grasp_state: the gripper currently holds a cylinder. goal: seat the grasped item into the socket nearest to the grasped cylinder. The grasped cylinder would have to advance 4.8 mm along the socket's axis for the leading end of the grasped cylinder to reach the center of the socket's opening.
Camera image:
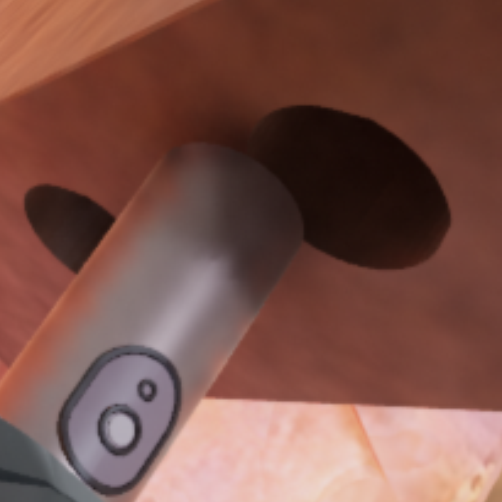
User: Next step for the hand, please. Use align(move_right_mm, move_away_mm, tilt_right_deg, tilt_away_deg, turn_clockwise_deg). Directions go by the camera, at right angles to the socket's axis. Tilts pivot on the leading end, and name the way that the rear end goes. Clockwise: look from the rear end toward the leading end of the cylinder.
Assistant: align(10.9, -11.0, -3, 6, 0)
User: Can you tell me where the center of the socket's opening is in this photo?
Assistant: [343, 192]
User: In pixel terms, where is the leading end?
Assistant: [226, 209]
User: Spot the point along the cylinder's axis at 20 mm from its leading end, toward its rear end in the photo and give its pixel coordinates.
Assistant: [152, 317]
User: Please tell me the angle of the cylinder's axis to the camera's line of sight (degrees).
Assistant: 53
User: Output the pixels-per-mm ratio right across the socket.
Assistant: 7.9
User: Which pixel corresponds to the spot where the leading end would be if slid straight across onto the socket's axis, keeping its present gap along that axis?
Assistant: [322, 220]
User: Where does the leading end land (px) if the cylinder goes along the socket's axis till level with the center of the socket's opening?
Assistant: [246, 183]
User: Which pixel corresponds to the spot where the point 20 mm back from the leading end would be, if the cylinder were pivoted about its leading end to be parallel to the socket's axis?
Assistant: [142, 320]
